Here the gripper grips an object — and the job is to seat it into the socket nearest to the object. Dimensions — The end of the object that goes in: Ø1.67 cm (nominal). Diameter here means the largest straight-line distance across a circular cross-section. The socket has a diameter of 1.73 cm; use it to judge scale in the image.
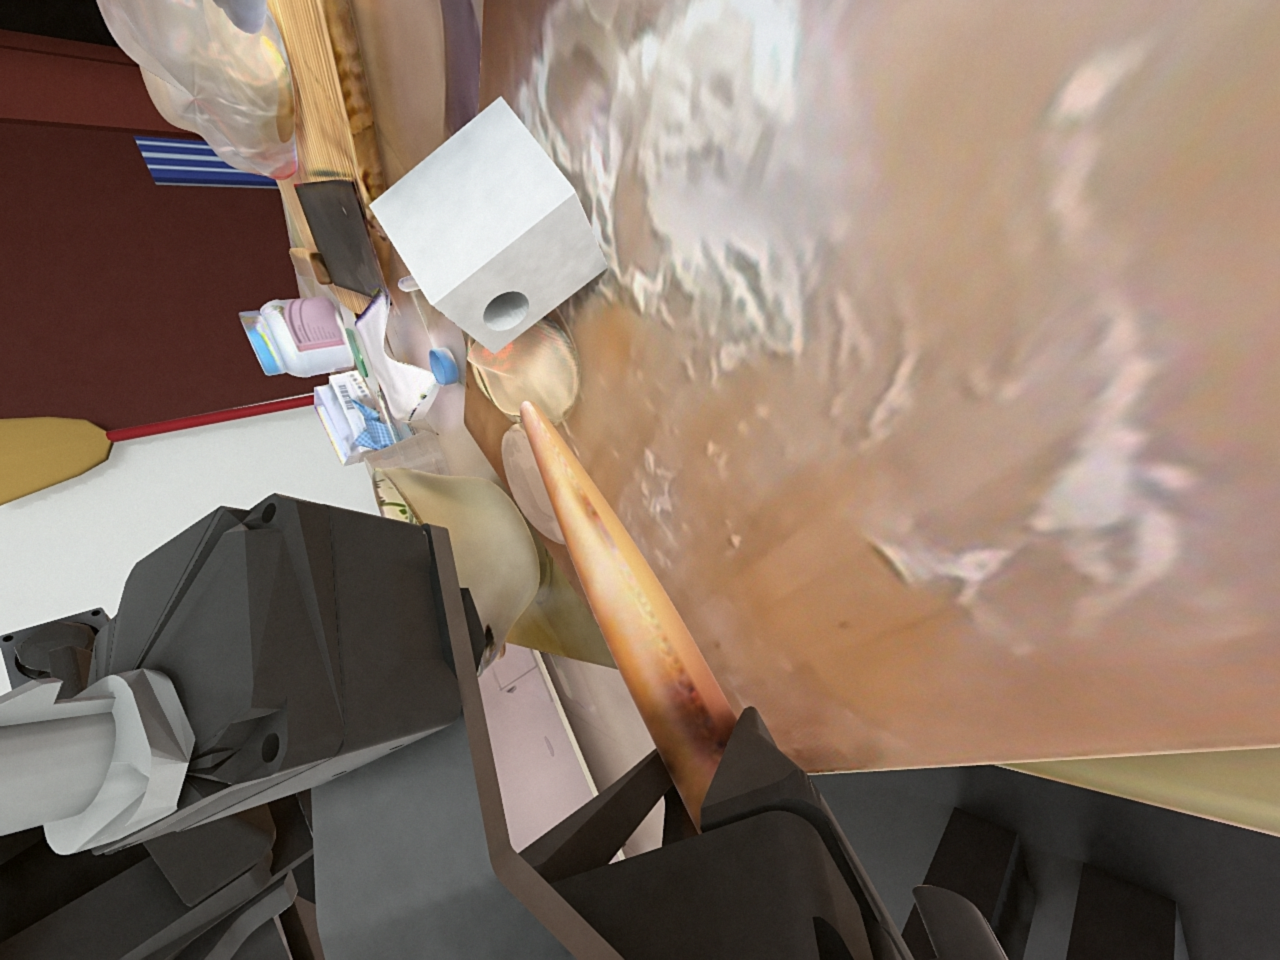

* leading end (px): (525, 402)
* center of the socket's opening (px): (506, 311)
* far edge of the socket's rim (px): (514, 325)
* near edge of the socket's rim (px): (497, 295)
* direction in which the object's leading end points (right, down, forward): [-0.47, -0.88, 0.07]
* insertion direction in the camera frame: [-0.55, -0.80, 0.22]
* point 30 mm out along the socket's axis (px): (549, 375)
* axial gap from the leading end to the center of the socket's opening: 34.4 mm
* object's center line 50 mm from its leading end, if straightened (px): (606, 528)
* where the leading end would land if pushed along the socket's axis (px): (476, 327)

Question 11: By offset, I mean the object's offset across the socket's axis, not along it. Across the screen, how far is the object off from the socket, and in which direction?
11.7 mm to the left

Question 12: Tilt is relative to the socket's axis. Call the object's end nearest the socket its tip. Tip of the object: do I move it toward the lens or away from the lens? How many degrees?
Away from the lens, 9°

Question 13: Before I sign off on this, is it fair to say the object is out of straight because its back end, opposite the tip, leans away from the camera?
Yes

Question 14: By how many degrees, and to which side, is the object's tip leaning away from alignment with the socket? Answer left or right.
5 degrees, right

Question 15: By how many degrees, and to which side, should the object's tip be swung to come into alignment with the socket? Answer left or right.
5 degrees, left

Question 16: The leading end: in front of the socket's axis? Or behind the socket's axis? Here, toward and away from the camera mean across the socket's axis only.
in front

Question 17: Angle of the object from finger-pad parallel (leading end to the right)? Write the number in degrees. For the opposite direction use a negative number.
0
